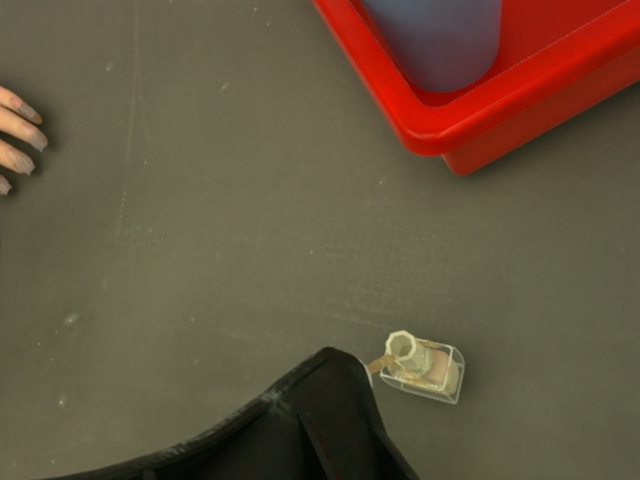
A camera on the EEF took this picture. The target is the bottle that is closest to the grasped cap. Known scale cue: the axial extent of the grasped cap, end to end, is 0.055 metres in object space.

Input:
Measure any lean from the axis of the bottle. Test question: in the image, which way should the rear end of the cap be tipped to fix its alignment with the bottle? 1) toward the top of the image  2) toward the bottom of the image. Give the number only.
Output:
1
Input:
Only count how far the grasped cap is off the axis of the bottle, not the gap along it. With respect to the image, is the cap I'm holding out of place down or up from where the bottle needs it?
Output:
down
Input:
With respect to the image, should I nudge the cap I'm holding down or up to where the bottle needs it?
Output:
up
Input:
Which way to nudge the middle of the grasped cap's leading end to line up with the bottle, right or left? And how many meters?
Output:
0.0026 m right
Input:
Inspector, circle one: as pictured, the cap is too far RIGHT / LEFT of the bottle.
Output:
Left
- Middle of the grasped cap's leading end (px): (392, 357)
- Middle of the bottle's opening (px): (401, 345)
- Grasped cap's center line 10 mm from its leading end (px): (378, 364)
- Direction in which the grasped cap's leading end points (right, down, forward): [0.58, -0.09, 0.81]
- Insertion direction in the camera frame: [0.35, 0.39, 0.85]
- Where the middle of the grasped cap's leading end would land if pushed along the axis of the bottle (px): (394, 358)
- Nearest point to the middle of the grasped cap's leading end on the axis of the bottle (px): (399, 344)
